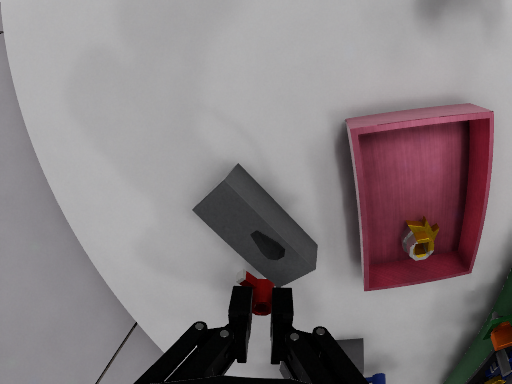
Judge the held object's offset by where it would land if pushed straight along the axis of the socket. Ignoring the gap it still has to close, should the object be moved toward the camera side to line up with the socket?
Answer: Yes
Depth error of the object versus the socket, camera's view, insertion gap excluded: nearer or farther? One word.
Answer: farther
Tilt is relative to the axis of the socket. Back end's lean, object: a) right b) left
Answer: a
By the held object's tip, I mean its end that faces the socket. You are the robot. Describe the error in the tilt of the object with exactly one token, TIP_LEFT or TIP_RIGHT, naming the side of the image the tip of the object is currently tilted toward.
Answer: TIP_LEFT
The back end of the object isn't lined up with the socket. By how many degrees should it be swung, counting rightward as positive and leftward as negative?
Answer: -10°
